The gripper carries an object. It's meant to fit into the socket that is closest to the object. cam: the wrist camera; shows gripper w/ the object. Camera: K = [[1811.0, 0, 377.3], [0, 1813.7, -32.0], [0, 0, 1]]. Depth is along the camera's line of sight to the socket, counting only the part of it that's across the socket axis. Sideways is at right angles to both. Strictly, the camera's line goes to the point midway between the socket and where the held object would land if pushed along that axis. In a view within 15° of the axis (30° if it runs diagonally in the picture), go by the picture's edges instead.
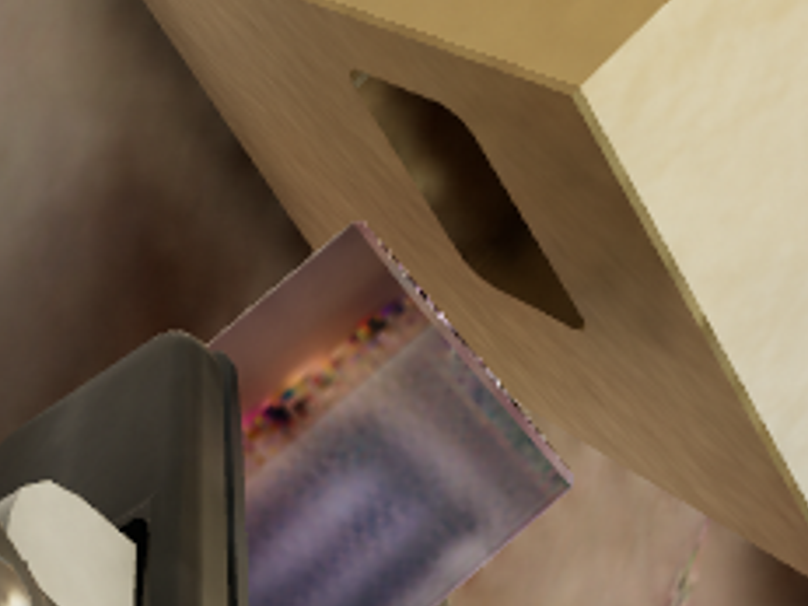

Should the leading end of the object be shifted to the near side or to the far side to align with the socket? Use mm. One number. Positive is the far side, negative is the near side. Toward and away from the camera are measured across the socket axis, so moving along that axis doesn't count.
0.7
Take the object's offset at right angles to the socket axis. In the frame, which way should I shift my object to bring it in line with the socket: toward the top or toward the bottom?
top
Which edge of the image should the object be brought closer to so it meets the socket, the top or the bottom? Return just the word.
top
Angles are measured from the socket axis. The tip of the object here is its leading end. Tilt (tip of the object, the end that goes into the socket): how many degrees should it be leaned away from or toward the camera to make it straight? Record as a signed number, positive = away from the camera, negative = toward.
15°
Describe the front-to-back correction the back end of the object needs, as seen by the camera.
Leaning toward the camera
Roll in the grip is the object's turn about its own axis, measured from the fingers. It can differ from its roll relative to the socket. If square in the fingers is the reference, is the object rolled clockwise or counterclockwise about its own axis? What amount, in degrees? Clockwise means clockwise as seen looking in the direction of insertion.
4 deg clockwise
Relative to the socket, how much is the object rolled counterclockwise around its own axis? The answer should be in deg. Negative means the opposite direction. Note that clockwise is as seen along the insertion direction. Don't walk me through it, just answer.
3
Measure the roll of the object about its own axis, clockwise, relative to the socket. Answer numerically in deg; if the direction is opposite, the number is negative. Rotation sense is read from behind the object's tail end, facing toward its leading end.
-3
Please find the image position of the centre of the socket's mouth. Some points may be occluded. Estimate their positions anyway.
(466, 200)
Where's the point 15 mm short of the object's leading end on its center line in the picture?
(331, 465)
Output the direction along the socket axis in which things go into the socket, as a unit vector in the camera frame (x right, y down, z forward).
[0.70, -0.62, 0.34]
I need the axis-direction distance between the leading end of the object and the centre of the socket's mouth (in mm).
9.1
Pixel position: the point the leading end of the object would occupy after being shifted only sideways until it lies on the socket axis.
(392, 272)
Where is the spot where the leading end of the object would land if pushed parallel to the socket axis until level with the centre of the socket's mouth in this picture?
(541, 273)
